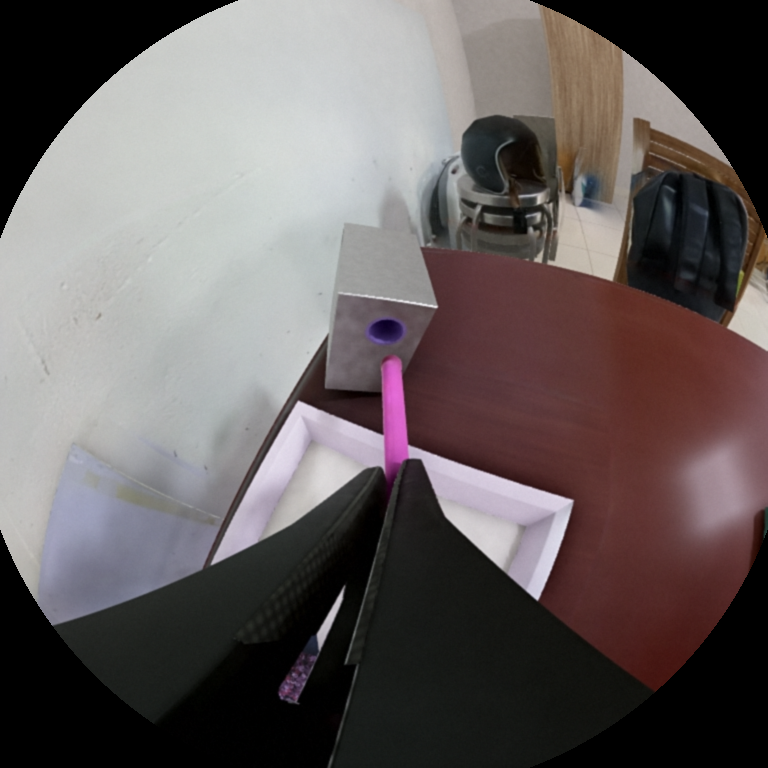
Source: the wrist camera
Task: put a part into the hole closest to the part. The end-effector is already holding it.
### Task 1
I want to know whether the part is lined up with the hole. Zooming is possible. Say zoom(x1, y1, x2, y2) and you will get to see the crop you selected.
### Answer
zoom(300, 310, 450, 460)
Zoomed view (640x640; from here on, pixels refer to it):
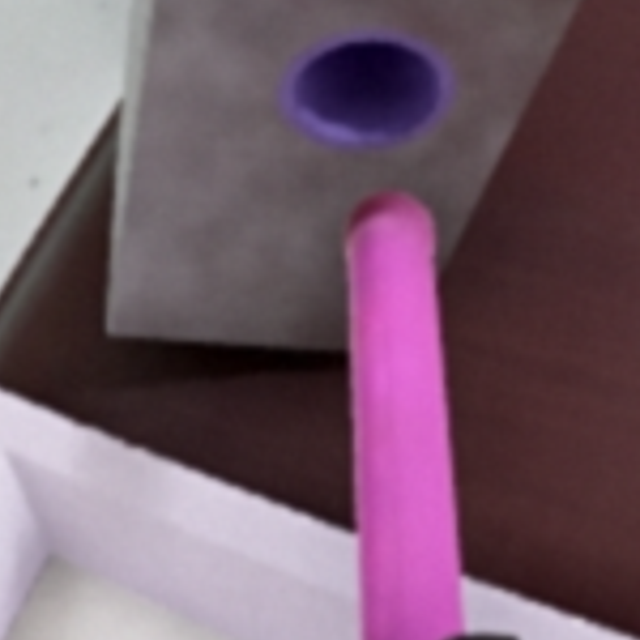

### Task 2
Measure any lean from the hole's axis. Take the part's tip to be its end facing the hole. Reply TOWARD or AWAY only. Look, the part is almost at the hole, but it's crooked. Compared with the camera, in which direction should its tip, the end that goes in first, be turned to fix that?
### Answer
TOWARD

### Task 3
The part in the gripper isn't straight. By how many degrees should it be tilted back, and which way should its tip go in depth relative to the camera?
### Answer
8°, tip toward the camera

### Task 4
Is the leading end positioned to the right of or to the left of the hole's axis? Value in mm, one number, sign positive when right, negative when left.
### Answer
1

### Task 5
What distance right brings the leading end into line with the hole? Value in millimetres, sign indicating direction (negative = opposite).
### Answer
-1

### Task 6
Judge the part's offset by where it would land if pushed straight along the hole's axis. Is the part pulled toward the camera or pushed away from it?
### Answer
pushed

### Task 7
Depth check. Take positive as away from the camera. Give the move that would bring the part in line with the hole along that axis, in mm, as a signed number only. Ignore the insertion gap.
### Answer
-5

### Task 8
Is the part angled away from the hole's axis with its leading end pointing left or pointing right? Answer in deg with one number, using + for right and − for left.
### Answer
1

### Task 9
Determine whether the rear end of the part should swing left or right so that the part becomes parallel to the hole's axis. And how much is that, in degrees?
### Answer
1 deg right

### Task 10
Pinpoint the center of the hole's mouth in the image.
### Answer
(367, 93)

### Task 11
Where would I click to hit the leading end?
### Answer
(387, 215)

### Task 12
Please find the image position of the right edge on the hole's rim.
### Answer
(442, 87)

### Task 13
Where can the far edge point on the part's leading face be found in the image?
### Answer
(390, 245)

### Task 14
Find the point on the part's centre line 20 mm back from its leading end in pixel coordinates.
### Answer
(399, 398)

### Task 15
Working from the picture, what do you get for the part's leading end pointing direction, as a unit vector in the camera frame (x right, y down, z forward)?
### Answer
[-0.03, -0.77, 0.64]

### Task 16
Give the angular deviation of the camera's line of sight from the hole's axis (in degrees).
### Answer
47

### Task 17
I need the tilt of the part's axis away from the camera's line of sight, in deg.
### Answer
45

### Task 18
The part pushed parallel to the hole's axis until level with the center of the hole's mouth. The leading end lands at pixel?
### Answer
(379, 129)
